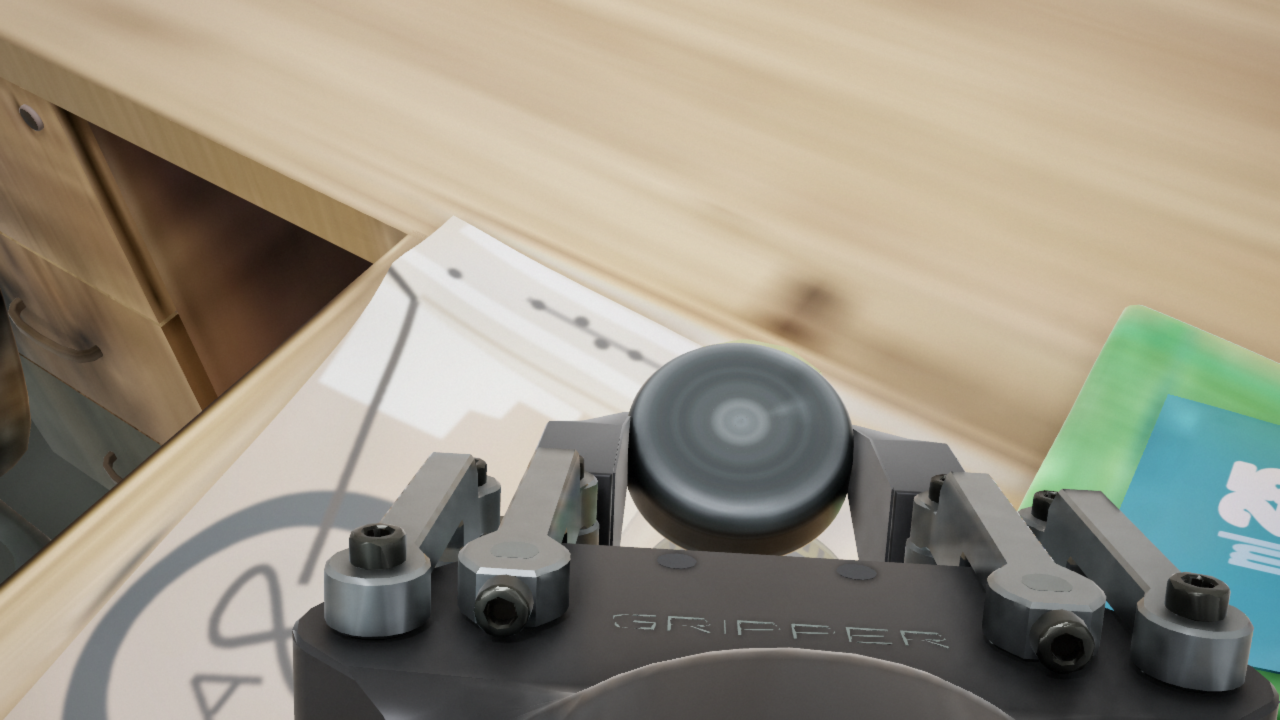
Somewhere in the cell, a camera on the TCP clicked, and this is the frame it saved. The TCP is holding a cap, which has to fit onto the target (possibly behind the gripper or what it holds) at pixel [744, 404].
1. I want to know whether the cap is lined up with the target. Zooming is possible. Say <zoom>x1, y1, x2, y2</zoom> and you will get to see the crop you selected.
<zoom>340, 80, 980, 720</zoom>
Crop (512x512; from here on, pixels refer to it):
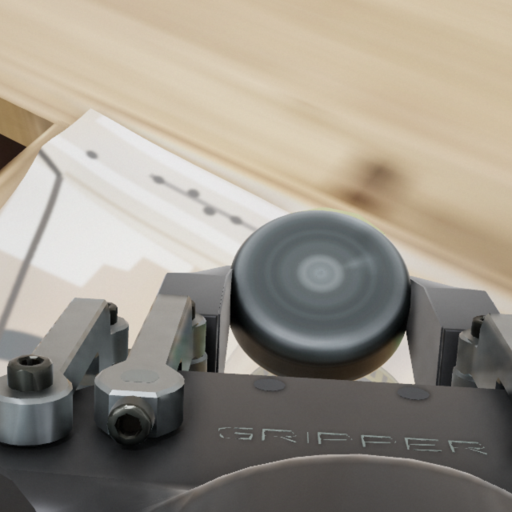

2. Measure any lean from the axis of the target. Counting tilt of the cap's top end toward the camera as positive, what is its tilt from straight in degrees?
2.8°

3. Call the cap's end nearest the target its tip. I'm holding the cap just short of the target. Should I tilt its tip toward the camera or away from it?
Toward the camera.

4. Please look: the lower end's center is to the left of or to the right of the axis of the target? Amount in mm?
Left, 1.5 mm

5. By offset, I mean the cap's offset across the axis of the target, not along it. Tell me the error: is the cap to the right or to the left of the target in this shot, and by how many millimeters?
To the left, 1.5 millimeters

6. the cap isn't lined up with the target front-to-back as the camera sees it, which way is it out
forward, toward the camera

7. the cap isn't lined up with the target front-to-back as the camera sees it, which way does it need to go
back, away from the camera

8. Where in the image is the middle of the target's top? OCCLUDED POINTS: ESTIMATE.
(323, 259)

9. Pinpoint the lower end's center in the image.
(316, 308)

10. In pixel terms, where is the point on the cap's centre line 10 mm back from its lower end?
(319, 282)

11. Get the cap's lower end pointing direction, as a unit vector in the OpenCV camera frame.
[0.00, 0.63, 0.78]

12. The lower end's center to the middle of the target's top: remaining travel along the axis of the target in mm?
8.9 mm

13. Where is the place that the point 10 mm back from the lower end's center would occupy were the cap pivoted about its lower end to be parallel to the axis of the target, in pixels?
(317, 280)

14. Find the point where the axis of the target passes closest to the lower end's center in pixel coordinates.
(324, 235)

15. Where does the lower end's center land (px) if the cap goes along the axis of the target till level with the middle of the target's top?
(316, 330)
